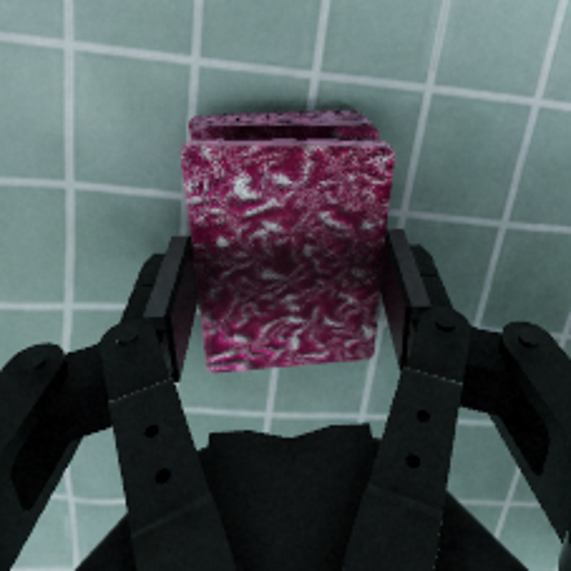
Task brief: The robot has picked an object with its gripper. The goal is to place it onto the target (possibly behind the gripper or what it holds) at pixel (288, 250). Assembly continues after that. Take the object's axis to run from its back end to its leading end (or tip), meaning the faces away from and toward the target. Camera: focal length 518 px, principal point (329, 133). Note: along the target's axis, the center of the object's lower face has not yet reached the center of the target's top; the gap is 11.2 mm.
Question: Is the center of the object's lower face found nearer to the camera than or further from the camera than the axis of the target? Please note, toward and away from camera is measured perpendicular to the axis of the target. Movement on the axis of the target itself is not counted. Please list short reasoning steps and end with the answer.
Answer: Leading end at (289, 260), target at (288, 250)
Gap along the axis ≈ 11.2 mm
Pushed straight on, it lands at (289, 242)
Its miss has a component of 7.4 px nearer to the camera
Scale that way ≈ 2.61 px/mm
Offset = 7.4 / 2.61 = 2.8 mm
Answer: nearer
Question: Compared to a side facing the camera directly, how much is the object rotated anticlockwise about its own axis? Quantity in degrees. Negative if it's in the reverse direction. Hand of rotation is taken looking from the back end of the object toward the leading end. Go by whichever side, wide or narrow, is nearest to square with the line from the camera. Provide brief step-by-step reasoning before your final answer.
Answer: Across its leading end, its midline runs from (195, 264) to (381, 257)
Square to the camera, that would run from (195, 263) to (381, 258)
So it's rolled about 1° anticlockwise
Answer: 1
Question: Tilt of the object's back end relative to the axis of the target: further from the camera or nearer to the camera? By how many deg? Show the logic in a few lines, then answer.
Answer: If it were straight, the object would be seen about 32° from end-on
It's seen about 42° from end-on
Its back end leans 42 - 32 = 10° further from the camera, so its leading end points nearer to the camera
Answer: 10° further
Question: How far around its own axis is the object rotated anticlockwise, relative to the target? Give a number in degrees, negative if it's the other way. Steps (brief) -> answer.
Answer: Across its leading end, its midline runs from (195, 264) to (381, 257)
Matched to the target, that would run from (195, 263) to (381, 258)
So it's rolled about 0°
Answer: 0
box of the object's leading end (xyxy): [180, 137, 385, 356]
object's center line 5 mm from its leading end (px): (289, 271)
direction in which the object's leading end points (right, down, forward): [-0.07, -0.47, 0.88]
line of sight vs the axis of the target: 31°
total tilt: 10°
